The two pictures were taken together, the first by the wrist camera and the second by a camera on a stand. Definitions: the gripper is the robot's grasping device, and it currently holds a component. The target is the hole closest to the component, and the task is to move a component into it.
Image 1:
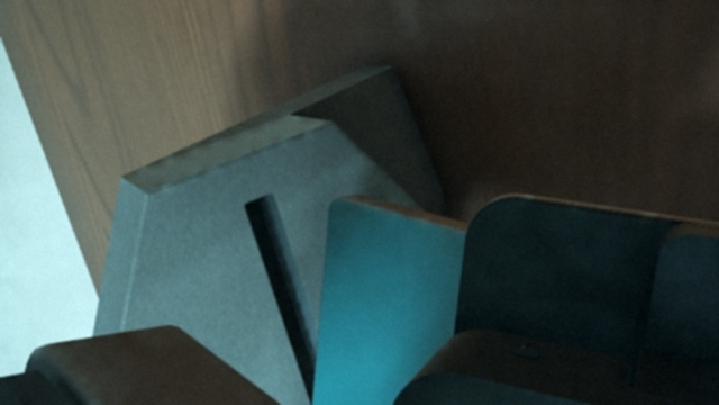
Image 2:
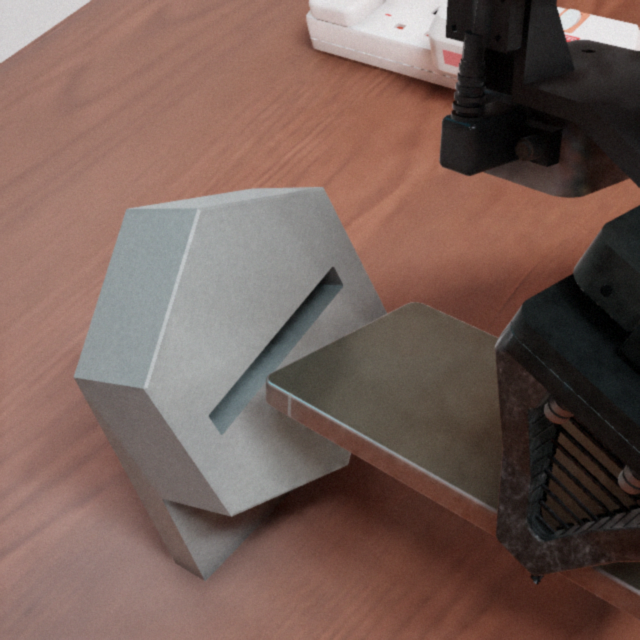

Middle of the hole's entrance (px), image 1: (296, 313)
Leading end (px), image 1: (328, 325)
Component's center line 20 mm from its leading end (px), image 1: (378, 348)
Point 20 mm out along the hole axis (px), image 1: (321, 331)
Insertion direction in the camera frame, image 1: [-0.45, -0.15, 0.88]
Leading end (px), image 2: (341, 346)
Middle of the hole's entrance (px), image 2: (279, 346)
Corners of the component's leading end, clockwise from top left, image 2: (262, 375), (412, 299), (410, 320), (262, 398)
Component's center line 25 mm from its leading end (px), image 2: (397, 375)
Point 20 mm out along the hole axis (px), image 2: (321, 351)
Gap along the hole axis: 26.1 mm
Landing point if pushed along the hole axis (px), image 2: (286, 340)
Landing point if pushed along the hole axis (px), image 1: (294, 301)

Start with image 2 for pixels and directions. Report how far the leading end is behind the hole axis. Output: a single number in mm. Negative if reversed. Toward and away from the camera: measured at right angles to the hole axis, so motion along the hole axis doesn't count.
+3.0

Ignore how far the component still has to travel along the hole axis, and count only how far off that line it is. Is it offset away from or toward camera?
Away

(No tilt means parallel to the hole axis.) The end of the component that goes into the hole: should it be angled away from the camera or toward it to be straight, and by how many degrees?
Away from the camera, 5.0°

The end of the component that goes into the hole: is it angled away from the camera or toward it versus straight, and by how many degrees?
Toward the camera, 5.0°

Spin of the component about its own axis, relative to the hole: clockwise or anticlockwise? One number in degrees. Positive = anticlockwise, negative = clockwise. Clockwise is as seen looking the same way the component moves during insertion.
-21.2

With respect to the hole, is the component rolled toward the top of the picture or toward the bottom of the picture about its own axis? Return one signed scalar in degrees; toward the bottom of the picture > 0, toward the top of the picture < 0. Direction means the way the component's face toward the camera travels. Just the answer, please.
-21.2

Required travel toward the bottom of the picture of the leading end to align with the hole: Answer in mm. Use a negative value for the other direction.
+2.4

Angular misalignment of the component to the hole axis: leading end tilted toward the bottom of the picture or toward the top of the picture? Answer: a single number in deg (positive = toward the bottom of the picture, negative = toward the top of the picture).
-17.5

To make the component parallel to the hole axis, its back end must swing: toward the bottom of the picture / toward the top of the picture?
Up

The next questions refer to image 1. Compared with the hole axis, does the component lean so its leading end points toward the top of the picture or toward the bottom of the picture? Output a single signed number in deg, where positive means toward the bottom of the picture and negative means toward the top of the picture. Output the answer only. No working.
-4.2
